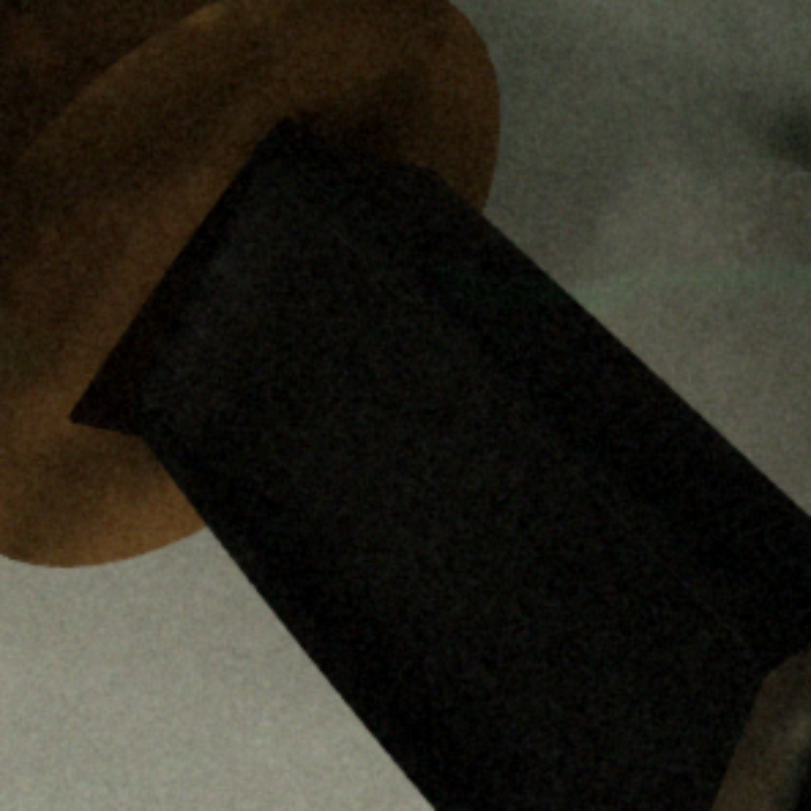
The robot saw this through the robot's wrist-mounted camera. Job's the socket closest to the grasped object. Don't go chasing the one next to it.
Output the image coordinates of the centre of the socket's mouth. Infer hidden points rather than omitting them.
(238, 297)
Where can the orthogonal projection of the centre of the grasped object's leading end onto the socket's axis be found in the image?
(247, 306)
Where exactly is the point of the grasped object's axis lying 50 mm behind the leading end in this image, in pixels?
(475, 507)
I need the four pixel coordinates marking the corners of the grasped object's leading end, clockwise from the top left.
(259, 129), (417, 166), (281, 408), (123, 406)
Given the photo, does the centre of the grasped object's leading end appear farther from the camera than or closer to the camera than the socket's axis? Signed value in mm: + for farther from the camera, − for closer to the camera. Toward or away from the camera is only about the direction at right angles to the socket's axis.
0
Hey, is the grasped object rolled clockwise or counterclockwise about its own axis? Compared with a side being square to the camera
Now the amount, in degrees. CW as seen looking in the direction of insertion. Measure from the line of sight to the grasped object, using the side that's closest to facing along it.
Counterclockwise, 29°
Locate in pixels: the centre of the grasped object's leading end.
(270, 282)
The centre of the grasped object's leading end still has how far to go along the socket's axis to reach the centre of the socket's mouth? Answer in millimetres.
2 mm
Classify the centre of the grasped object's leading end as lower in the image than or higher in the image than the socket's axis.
Higher
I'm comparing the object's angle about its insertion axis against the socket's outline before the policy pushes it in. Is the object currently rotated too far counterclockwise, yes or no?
Yes.
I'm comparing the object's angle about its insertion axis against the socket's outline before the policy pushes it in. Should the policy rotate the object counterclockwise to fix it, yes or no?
No.
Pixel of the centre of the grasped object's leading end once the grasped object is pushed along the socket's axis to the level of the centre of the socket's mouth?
(261, 274)
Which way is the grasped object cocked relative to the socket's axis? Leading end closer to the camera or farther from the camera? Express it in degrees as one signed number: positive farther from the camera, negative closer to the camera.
6
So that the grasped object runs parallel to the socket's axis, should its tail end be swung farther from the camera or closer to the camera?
Farther
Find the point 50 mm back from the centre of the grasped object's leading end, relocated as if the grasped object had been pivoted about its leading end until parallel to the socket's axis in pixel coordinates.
(500, 503)
